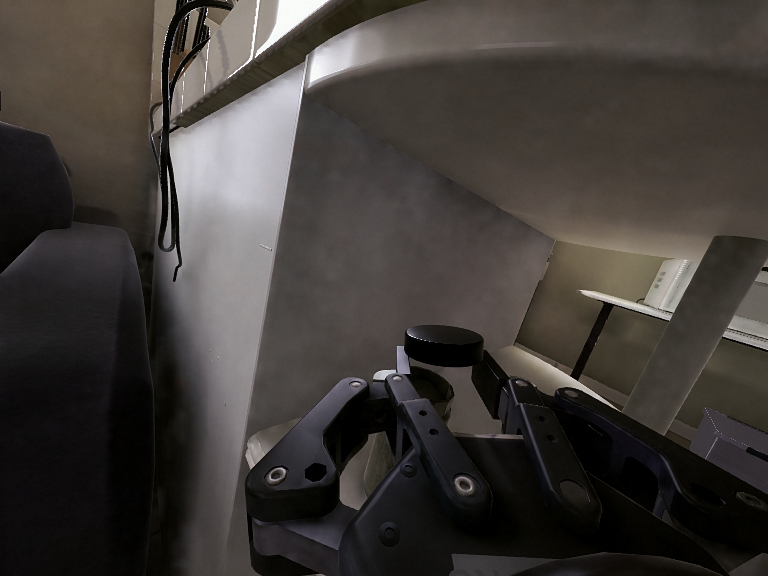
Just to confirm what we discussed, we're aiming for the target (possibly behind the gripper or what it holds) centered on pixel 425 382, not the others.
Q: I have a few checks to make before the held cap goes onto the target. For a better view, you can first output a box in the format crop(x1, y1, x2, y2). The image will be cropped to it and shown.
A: crop(360, 320, 510, 470)
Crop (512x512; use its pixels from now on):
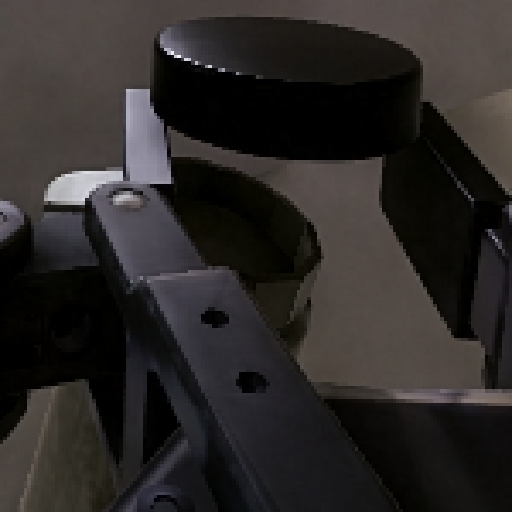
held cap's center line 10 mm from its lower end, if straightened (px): (297, 60)

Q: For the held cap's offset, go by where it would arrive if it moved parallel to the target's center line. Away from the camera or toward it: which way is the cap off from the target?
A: toward

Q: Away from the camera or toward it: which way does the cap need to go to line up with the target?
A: away
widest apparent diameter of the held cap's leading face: 269 px
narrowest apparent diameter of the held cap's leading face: 84 px
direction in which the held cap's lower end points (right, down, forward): [-0.04, 1.00, 0.09]

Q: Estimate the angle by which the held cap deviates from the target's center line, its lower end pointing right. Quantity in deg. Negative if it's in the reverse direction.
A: 14

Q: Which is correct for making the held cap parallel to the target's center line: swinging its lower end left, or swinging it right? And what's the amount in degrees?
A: 14 deg left
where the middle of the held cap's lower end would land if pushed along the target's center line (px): (235, 246)
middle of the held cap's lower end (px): (280, 112)

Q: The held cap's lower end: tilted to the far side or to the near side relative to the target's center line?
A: near side
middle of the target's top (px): (221, 213)

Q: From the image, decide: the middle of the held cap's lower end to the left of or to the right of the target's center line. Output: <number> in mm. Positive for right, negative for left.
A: 4.2

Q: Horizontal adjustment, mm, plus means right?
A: -4.2 mm
